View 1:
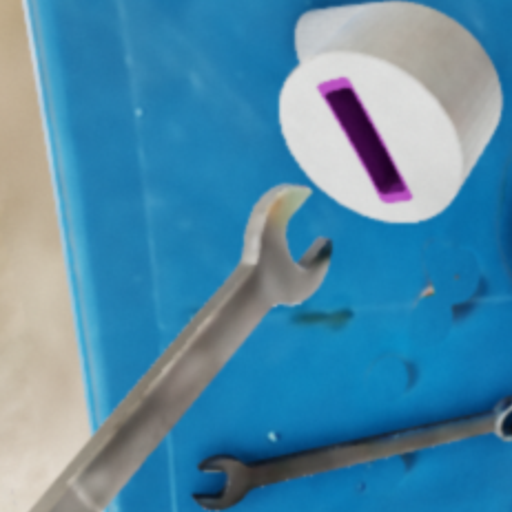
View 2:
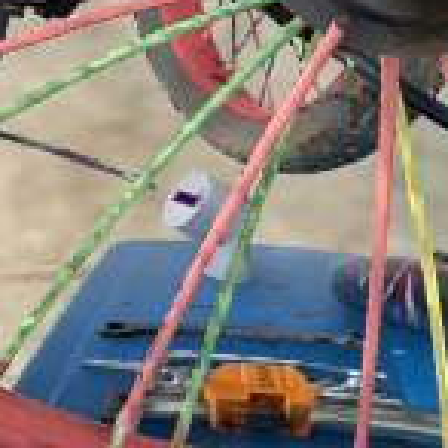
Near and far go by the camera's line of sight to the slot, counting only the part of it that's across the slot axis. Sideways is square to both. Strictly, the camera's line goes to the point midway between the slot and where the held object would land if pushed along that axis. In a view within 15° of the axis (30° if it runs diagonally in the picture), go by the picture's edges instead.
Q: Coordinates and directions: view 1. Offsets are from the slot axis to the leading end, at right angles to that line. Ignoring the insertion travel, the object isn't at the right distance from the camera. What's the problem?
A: It's too far from the camera.

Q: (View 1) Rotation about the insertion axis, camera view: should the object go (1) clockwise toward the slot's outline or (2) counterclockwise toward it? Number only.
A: 2

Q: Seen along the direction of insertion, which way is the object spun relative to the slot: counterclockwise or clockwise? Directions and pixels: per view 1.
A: It's spun clockwise.

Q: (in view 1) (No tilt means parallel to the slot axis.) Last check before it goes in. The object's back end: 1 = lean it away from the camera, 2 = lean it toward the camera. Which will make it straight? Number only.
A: 2
